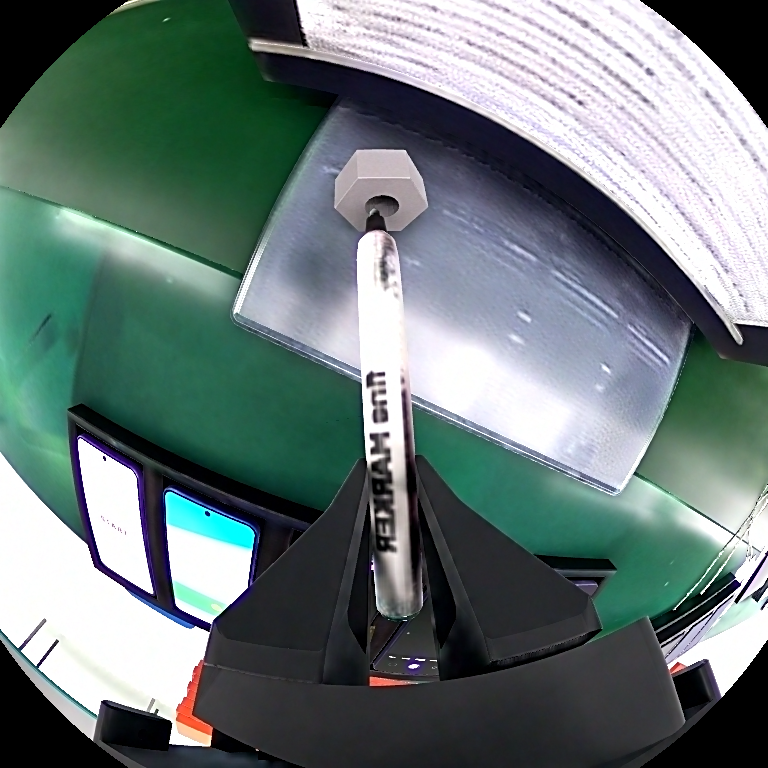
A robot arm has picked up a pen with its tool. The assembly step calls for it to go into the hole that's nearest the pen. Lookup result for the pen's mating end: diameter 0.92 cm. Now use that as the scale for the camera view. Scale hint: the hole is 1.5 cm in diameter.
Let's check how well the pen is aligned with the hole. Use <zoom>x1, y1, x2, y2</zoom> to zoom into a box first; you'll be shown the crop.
<zoom>340, 150, 460, 270</zoom>
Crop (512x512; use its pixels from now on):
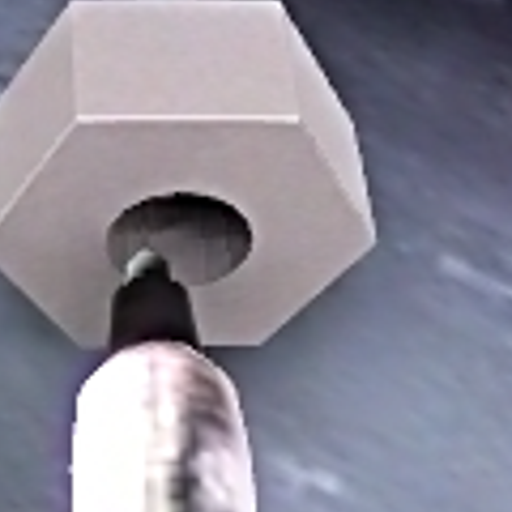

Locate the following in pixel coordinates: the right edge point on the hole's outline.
[253, 238]

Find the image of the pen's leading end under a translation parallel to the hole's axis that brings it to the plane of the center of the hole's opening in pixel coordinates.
[146, 234]

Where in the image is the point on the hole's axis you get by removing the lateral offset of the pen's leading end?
[180, 263]

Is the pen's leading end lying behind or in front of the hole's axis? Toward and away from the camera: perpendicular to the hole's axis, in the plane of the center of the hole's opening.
In front

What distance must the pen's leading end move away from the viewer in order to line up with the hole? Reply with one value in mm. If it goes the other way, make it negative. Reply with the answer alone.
+1.7

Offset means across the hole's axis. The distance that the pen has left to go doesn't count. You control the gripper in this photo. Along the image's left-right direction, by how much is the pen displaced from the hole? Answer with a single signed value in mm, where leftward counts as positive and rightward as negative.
+3.3 mm

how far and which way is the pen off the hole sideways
3.3 mm left

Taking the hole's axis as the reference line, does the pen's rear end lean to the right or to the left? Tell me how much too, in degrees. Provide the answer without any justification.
0 degrees

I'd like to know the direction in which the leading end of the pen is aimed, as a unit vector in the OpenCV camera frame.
[-0.06, -0.98, 0.18]

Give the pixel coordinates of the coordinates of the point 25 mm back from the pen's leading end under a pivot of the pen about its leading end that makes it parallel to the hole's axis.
[161, 449]

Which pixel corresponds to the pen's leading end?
[147, 254]

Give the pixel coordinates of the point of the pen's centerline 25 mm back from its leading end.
[160, 451]

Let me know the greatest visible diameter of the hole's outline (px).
146 px

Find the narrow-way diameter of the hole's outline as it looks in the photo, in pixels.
95 px

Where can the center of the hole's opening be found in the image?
[178, 242]

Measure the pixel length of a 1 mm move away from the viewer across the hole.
6.3
